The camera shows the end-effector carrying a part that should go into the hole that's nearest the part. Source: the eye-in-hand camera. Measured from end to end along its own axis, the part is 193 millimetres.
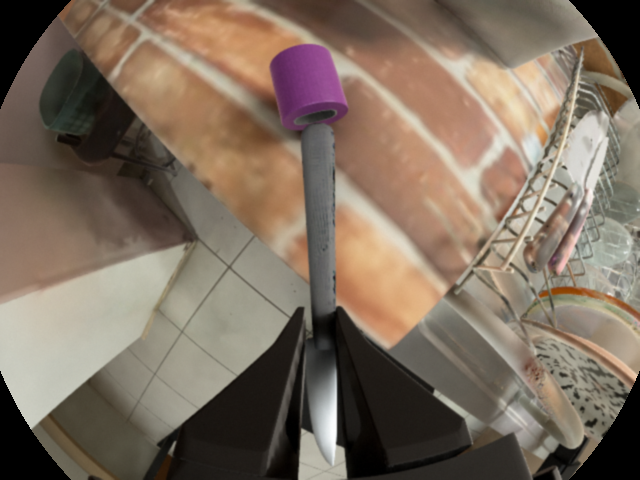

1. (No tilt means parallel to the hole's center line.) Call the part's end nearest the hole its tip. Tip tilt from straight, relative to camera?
8° away from the camera.
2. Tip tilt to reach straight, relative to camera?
8° toward the camera.
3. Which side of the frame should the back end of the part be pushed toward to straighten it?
Right
